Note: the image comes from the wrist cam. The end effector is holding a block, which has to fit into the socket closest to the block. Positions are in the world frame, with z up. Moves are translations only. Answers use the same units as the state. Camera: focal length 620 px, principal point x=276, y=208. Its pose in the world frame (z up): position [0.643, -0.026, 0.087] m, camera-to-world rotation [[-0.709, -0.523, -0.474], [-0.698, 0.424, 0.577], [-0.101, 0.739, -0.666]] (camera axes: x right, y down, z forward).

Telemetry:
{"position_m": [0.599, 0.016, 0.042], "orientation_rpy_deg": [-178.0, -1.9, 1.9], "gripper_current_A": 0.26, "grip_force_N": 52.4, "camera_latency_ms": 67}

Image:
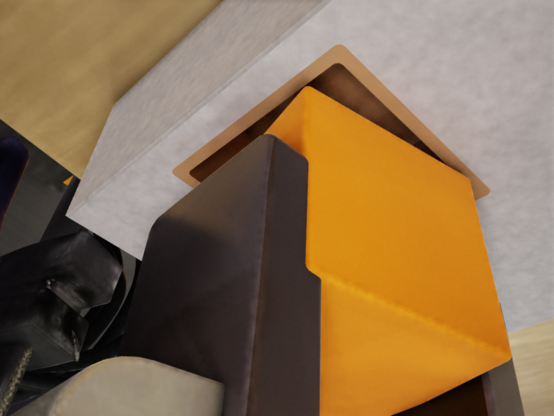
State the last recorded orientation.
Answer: [-178.0, -1.9, 1.9]

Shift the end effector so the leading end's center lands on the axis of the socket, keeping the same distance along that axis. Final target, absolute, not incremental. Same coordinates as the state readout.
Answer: [0.599, 0.016, 0.042]

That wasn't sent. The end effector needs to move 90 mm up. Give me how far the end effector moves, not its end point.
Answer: [0.000, 0.000, 0.090]
